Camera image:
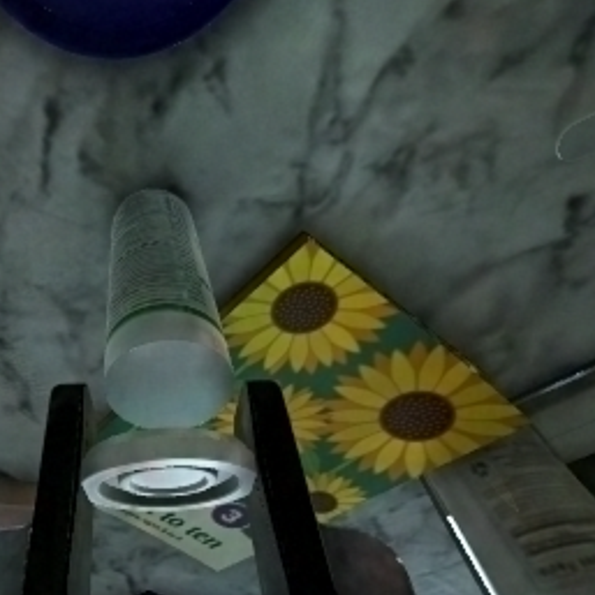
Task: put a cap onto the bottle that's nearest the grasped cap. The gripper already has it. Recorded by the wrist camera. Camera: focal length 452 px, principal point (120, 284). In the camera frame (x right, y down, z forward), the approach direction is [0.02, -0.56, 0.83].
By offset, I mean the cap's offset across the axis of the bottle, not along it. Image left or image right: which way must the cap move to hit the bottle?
Image right
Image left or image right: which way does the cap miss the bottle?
Image left
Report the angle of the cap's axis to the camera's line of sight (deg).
72°
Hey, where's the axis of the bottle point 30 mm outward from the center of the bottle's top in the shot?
(182, 525)
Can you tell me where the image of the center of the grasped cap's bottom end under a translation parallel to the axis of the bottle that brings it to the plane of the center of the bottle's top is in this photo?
(161, 396)
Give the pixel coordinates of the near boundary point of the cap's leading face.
(162, 426)
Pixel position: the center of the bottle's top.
(169, 389)
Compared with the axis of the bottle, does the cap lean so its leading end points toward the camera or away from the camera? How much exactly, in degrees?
Toward, 16°
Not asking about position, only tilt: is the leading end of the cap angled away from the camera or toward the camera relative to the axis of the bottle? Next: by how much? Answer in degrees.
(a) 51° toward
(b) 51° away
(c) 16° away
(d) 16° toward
d
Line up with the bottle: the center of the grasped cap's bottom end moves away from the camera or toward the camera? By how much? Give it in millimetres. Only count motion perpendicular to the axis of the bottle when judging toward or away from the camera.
Toward, 2.3 mm
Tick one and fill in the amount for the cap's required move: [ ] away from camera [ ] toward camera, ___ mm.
Toward camera, 2.3 mm
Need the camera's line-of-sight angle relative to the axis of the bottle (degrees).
47°
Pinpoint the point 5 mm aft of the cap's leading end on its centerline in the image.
(168, 484)
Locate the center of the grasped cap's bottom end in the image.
(165, 457)
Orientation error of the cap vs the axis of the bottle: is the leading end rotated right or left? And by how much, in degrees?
0°
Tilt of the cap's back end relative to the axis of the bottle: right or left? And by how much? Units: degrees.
0°
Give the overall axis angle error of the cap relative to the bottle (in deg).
16°
